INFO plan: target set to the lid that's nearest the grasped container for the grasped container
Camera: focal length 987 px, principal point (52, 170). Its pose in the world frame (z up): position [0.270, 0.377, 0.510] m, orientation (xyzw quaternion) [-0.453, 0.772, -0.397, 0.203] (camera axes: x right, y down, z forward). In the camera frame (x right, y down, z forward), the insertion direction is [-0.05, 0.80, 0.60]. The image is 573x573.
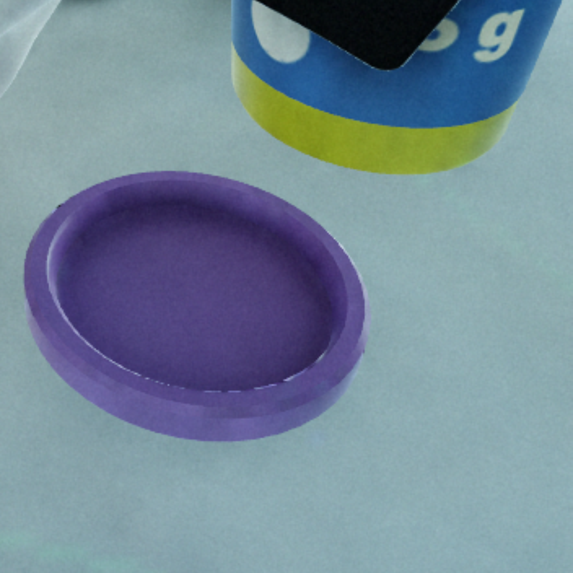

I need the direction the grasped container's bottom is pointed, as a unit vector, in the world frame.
[-0.02, -0.02, -1.00]

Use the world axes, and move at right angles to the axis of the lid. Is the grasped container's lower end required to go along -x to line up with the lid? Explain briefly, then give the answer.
Move right ≈ -17.4 mm, along [-0.75, -0.66, 0.00]
Move to the far side ≈ -17.1 mm, along [0.66, -0.75, 0.00]
x: -17.4 × -0.75 + -17.1 × 0.66 = 1.8 mm
So: No

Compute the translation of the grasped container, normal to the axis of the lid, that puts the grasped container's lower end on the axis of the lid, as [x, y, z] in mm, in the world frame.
[1.7, 24.4, 0.0]

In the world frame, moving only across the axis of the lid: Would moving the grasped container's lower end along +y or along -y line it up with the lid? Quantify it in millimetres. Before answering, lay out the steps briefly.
Move right ≈ -17.4 mm, along [-0.75, -0.66, 0.00]
Move to the far side ≈ -17.1 mm, along [0.66, -0.75, 0.00]
y: -17.4 × -0.66 + -17.1 × -0.75 = 24.3 mm
So: +y, 24.3 mm

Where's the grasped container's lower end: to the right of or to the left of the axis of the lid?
Right

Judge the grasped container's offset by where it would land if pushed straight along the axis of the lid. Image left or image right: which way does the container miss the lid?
Image right

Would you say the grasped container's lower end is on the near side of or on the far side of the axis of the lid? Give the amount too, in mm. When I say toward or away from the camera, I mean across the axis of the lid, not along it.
Far side, 17.1 mm

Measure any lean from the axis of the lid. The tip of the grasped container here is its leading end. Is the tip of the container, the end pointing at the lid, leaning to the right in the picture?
Yes

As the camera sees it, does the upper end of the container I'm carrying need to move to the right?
Yes

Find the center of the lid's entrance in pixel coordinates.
(195, 273)

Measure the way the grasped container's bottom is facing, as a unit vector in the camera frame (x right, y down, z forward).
[-0.02, 0.80, 0.60]

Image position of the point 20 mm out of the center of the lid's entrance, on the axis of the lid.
(215, 164)

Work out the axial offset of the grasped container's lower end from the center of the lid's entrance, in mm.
24.7 mm

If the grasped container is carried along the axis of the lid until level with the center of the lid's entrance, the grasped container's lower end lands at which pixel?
(326, 230)
